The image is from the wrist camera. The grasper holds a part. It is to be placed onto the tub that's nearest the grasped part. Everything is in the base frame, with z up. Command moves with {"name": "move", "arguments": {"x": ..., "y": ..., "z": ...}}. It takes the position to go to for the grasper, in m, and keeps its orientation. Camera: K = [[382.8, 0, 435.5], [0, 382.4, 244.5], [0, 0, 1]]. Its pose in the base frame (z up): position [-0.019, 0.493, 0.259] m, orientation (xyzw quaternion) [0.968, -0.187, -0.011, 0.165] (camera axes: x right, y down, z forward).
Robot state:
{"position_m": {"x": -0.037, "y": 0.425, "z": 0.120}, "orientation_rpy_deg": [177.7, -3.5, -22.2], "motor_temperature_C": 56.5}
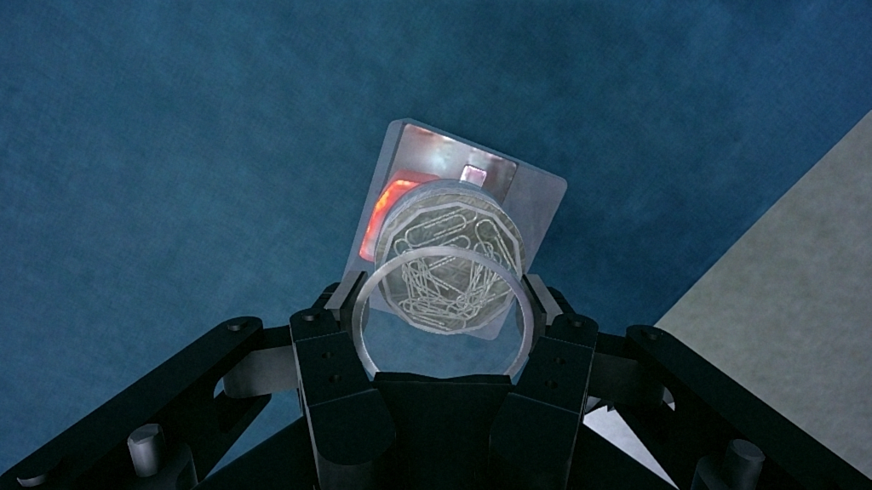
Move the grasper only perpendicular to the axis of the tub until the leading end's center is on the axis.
{"name": "move", "arguments": {"x": -0.029, "y": 0.435, "z": 0.120}}
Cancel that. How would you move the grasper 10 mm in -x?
{"name": "move", "arguments": {"x": -0.047, "y": 0.425, "z": 0.120}}
